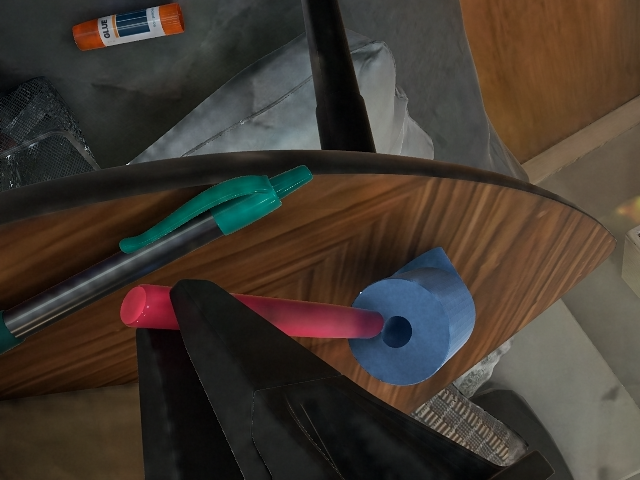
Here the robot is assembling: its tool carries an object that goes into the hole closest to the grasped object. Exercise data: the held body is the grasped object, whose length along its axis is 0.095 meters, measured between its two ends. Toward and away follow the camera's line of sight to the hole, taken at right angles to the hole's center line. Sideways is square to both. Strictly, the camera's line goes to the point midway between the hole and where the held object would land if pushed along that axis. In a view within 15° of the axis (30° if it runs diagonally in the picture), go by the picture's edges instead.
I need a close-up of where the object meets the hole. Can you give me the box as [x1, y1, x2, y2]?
[290, 250, 450, 410]
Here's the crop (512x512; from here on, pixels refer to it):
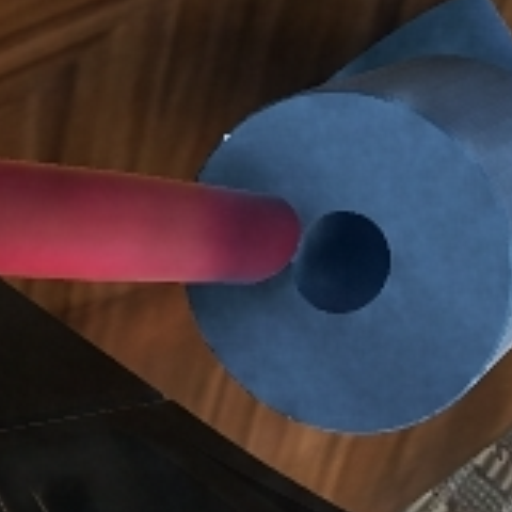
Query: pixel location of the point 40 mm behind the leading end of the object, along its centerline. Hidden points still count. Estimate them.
[27, 214]
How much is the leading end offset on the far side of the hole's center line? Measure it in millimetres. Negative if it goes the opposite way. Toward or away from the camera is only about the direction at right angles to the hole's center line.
4.3
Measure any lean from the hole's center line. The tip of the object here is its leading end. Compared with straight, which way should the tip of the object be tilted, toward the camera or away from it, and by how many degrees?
Away from the camera, 6°
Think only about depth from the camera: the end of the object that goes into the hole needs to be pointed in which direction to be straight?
Away from the camera
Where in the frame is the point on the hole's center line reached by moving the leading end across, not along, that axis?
[335, 265]
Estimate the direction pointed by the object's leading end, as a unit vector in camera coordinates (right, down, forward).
[0.60, 0.15, 0.79]
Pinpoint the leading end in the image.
[273, 236]
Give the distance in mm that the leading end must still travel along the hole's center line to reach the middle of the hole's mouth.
1.7 mm
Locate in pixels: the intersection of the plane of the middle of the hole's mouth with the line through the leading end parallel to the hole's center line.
[279, 233]
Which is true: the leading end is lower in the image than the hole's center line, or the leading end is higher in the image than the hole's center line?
higher
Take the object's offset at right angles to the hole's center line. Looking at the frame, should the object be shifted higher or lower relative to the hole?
Lower
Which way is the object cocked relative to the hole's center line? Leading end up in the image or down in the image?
down
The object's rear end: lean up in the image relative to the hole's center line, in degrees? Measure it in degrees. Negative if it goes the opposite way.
16
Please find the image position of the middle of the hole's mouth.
[340, 262]
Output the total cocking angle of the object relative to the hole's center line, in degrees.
17°
